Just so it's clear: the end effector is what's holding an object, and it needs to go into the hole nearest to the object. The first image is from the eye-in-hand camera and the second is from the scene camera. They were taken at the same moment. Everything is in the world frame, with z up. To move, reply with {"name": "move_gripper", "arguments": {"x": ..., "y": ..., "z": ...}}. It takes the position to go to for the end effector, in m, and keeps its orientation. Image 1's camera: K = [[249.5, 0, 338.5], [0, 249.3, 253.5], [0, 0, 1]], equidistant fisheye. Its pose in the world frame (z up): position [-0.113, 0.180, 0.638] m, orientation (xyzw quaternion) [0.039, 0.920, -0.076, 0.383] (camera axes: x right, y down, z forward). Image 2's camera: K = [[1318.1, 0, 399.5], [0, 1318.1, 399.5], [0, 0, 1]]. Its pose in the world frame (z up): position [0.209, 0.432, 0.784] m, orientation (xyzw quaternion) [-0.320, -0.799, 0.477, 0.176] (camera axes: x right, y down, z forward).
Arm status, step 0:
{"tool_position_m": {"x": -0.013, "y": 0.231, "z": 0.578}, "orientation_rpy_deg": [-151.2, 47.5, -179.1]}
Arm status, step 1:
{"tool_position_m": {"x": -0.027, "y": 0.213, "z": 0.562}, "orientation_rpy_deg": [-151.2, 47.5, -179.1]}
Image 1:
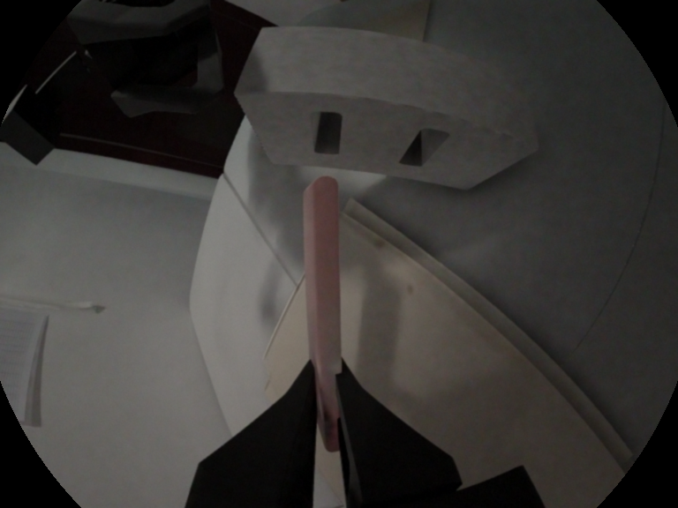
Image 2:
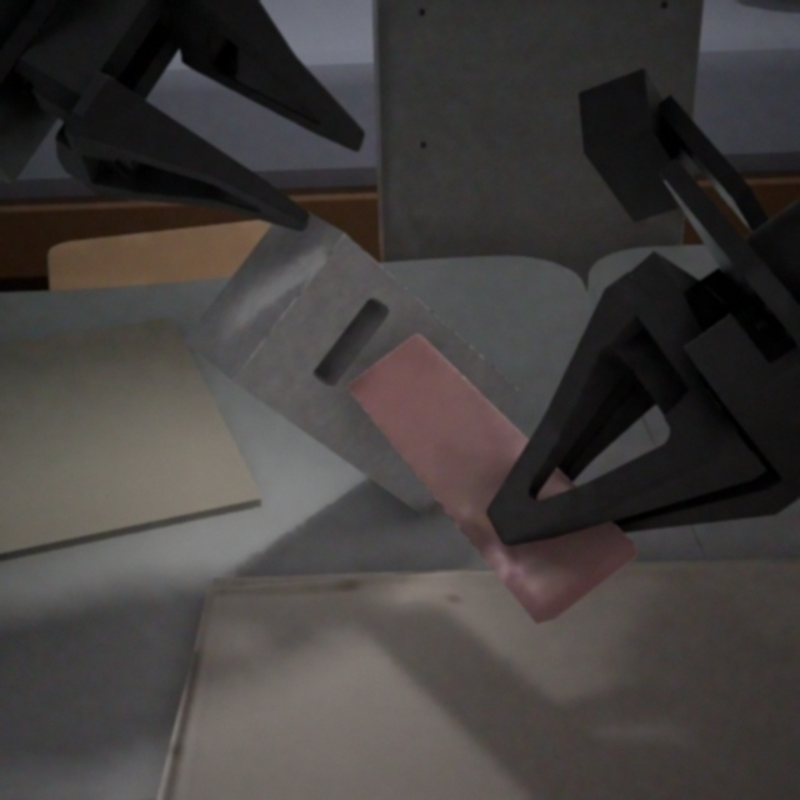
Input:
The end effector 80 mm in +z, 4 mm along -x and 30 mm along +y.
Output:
{"name": "move_gripper", "arguments": {"x": -0.031, "y": 0.243, "z": 0.642}}
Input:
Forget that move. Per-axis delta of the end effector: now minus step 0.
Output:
{"x": -0.014, "y": -0.018, "z": -0.016}
